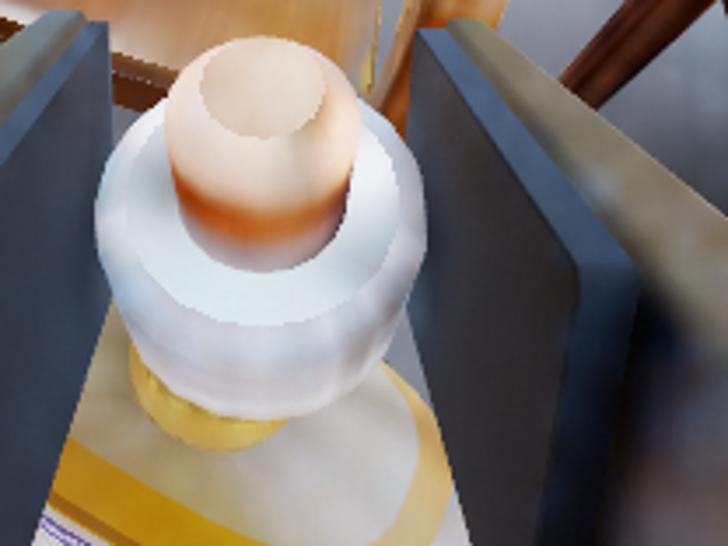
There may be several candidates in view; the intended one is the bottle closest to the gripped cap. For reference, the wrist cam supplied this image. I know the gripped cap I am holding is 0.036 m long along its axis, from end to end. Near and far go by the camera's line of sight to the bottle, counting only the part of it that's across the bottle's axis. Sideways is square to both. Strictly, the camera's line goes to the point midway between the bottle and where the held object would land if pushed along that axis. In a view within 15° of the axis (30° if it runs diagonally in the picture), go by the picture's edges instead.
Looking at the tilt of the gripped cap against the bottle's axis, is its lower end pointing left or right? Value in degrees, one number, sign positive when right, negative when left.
10

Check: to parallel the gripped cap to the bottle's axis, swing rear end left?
No

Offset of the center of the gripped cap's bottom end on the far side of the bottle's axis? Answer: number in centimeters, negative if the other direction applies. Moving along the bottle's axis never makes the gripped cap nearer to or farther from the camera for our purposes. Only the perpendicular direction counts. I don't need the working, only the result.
-0.01
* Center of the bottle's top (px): (238, 319)
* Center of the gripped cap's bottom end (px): (262, 278)
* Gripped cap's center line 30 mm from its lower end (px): (262, 130)
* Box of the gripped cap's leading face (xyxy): [121, 157, 403, 420]
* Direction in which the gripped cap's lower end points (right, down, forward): [-0.03, 0.51, 0.86]
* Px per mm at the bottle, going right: 8.1
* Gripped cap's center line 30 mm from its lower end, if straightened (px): (328, 138)
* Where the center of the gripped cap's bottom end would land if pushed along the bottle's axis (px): (241, 322)
